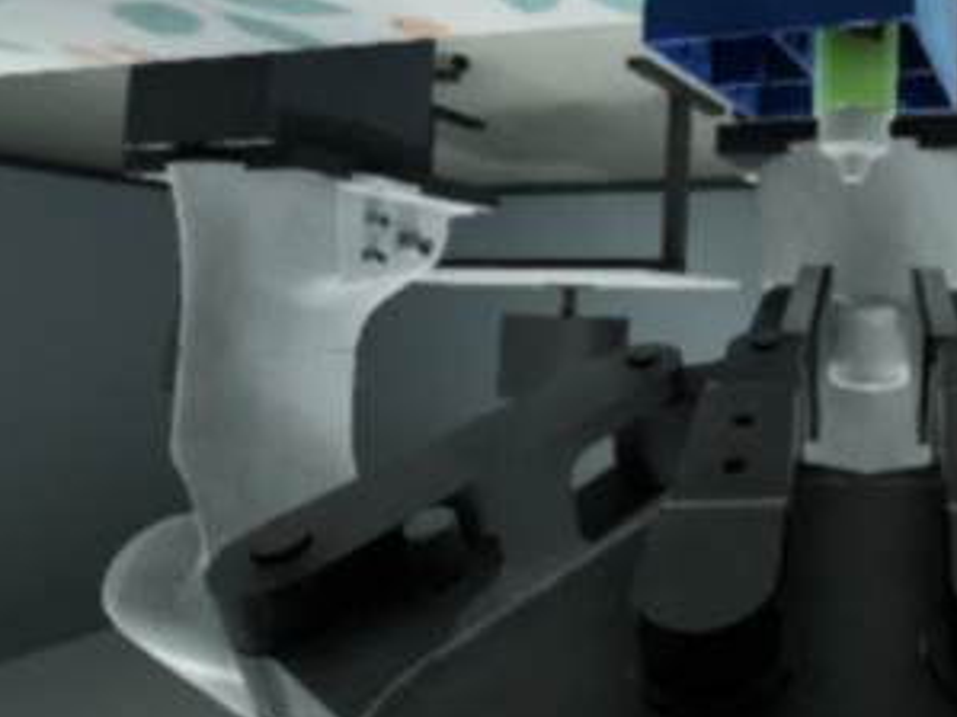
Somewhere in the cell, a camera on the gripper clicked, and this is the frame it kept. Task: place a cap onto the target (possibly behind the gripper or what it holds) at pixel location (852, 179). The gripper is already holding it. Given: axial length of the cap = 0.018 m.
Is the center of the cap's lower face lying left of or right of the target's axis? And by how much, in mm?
right, 4.6 mm

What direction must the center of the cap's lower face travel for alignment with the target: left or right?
left

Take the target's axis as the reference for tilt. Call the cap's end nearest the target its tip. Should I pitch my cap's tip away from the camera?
Yes.

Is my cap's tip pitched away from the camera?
No.

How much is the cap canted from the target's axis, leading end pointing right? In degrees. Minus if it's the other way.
0

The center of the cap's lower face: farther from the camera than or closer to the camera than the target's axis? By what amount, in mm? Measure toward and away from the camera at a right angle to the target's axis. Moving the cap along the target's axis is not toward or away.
Unclear from this view: probably between 4.0 mm closer and 11.0 mm farther. I'd look again from closer, or from another side.
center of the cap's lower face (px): [870, 298]
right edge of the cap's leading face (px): [910, 299]
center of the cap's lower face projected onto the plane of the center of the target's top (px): [873, 185]
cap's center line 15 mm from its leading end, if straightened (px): [868, 366]
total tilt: 9 degrees
